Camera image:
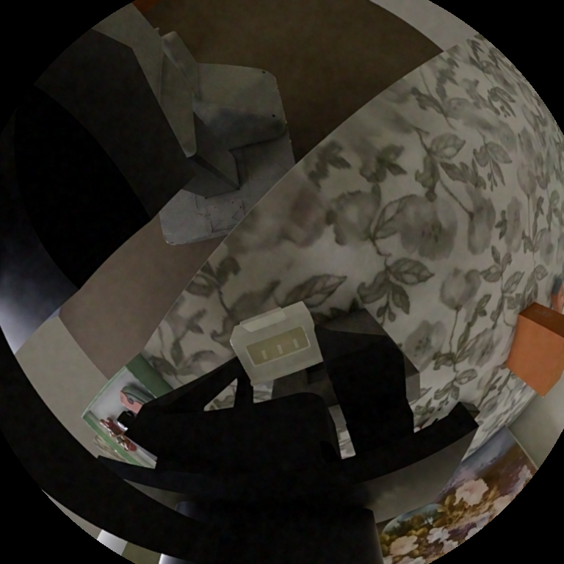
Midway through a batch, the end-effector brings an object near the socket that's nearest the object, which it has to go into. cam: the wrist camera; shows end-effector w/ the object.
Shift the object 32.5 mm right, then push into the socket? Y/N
No. Twist the object 8 degrees clockwise, as seen from its back end. Then make that move, and slide it straight in.
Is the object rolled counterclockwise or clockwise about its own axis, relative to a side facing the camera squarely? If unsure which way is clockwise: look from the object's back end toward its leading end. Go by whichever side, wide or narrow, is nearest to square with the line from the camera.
Clockwise
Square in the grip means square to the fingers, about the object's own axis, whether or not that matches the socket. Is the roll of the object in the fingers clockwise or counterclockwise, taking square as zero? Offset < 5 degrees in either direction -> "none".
Counterclockwise
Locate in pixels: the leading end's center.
(287, 364)
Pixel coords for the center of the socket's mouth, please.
(339, 361)
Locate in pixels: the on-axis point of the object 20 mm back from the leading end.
(275, 339)
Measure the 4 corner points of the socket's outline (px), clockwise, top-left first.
(301, 361), (369, 337), (382, 358), (302, 386)
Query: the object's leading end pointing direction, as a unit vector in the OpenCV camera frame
[0.35, 0.92, 0.19]
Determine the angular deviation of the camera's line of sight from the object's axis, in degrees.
59
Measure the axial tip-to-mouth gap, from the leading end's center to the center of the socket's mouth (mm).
12.6
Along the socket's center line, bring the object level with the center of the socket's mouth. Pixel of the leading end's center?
(293, 378)
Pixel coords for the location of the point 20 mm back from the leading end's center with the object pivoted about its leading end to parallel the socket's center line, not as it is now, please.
(275, 339)
